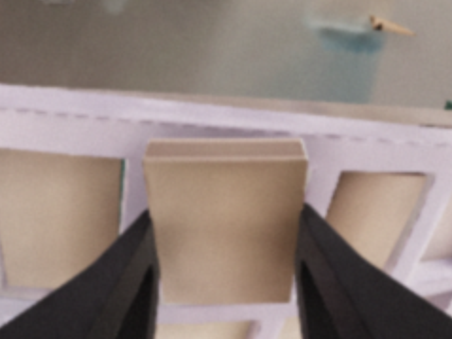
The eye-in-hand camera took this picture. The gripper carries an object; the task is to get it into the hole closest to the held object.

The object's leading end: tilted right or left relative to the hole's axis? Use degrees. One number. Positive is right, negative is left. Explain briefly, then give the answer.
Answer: Leading end at (226, 219)
10 mm back along its center line: (226, 244)
If it were straight, that would be at (234, 242)
The difference has a component of 9.0 px left
At about 3.9 px/mm, that's 9.0 / 3.9 = 2.3 mm
Its tail end leans asin(2.3 / 10) = 13° that way, so its leading end points right
So: 13
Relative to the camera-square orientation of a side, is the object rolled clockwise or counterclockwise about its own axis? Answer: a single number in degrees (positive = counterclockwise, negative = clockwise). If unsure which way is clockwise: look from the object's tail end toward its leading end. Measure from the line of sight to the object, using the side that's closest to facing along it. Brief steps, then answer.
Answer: Across its leading end, its midline runs from (158, 218) to (294, 218)
Square to the camera, that would run from (158, 217) to (294, 218)
So it's rolled about 1° counterclockwise
So: 1
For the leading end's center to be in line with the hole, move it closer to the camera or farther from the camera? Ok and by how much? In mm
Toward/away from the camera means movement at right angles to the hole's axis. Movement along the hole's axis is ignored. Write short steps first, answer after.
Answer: Leading end at (226, 219), hole at (230, 244)
Gap along the axis ≈ 6.9 mm
Pushed straight in, it lands at (221, 205)
Its miss has a component of 40.7 px closer to the camera
Scale that way ≈ 2.54 px/mm
Offset = 40.7 / 2.54 = 16.0 mm
So: farther, 16.0 mm
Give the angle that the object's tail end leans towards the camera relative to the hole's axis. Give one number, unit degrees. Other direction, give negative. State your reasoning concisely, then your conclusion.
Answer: Leading end at (226, 219)
10 mm back along its center line: (226, 244)
If it were straight, that would be at (234, 242)
The difference has a component of 0.3 px farther from the camera
At about 2.84 px/mm, that's 0.3 / 2.84 = 0.1 mm
Its tail end leans asin(0.1 / 10) = 1° that way, so its leading end points closer to the camera
So: -1
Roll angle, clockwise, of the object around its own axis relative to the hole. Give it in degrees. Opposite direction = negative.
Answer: -12
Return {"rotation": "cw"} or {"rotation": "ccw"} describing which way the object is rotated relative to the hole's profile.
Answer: {"rotation": "ccw"}
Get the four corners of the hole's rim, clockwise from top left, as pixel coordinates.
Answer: (178, 161), (314, 169), (269, 303), (157, 306)
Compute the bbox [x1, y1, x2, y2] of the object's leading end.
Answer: [148, 137, 302, 279]
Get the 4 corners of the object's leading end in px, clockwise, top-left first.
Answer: (148, 137), (302, 137), (286, 279), (167, 279)
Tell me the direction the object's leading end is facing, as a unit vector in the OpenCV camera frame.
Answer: [-0.02, -0.46, 0.89]
